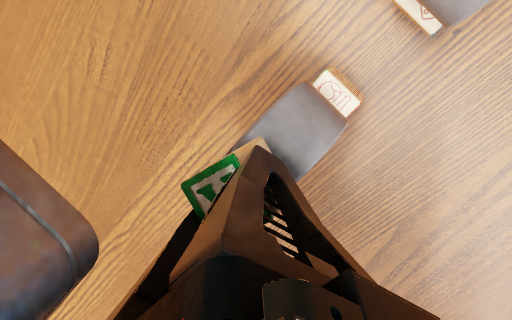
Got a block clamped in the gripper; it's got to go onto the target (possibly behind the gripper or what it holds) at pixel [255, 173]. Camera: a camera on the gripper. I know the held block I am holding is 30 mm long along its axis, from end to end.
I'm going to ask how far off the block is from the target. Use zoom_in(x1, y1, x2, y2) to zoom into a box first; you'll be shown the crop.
zoom_in(200, 110, 320, 230)
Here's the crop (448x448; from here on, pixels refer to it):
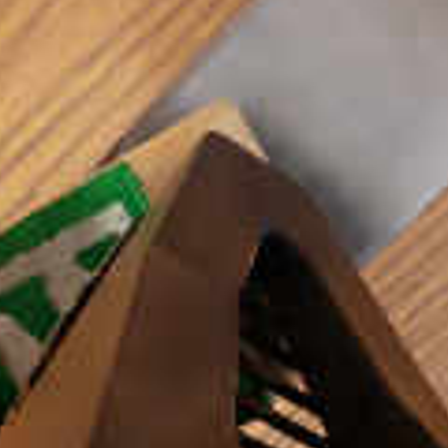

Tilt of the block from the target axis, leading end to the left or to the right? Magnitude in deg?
2° right

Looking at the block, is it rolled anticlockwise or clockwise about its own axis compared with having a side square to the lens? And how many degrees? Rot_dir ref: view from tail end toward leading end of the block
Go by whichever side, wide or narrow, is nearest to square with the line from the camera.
11° clockwise

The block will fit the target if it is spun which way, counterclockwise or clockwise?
counterclockwise

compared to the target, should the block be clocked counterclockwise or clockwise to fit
counterclockwise

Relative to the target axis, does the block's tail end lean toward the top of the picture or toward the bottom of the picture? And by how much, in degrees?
3° up

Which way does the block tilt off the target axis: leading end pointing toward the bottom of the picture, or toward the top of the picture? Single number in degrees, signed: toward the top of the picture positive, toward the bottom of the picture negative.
-3
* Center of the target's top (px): (206, 236)
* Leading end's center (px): (197, 251)
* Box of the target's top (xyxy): [75, 100, 344, 367]
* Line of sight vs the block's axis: 29°
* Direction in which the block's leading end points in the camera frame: [0.36, -0.27, 0.89]
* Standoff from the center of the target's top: 3.7 mm
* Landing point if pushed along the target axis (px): (207, 241)
